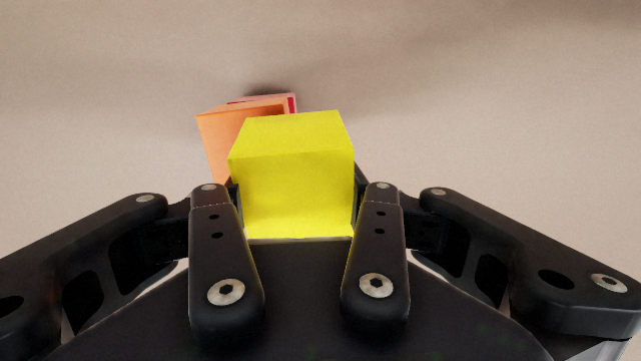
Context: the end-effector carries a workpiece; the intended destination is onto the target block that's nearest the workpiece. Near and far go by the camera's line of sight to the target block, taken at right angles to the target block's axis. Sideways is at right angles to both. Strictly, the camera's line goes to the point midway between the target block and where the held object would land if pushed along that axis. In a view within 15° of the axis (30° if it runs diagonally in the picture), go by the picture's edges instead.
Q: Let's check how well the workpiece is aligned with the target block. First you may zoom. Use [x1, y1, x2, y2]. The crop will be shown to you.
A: [110, 20, 410, 320]
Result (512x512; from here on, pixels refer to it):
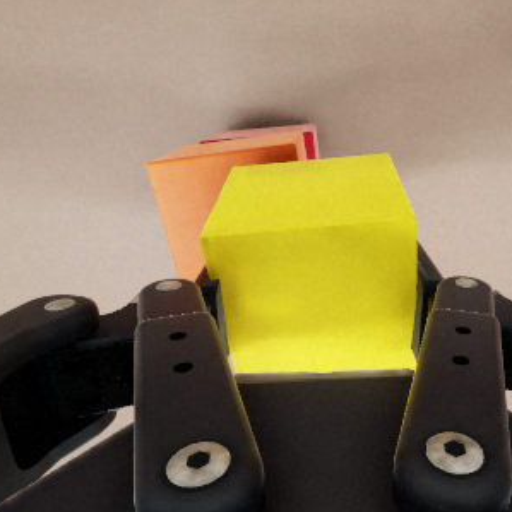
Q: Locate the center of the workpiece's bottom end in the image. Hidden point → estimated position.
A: (319, 230)
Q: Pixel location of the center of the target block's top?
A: (236, 225)
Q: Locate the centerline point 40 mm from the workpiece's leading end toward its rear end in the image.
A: (320, 296)
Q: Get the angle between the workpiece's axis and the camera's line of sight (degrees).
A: 26°
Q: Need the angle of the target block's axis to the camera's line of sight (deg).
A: 19°
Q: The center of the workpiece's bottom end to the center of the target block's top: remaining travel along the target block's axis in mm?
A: 6 mm
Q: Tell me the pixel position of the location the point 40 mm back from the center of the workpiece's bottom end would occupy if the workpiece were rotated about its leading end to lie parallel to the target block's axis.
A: (318, 273)
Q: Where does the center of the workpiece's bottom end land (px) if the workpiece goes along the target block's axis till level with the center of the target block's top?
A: (319, 225)
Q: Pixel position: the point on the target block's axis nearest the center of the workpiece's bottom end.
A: (233, 230)
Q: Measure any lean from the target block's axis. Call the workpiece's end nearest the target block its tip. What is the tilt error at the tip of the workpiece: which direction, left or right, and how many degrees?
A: Left, 4°
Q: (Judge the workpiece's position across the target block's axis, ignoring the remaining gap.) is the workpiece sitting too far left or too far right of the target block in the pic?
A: too far right
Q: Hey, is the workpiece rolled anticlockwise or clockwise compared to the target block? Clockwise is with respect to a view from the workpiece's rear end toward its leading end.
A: Clockwise
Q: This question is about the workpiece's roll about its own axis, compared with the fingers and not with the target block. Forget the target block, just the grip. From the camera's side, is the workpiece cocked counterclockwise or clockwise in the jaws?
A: counterclockwise
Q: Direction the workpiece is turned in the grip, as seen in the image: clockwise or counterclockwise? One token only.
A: counterclockwise
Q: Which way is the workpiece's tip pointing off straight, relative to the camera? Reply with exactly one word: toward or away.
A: toward
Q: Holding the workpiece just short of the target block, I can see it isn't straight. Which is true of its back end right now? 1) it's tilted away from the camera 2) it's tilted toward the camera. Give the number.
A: 1
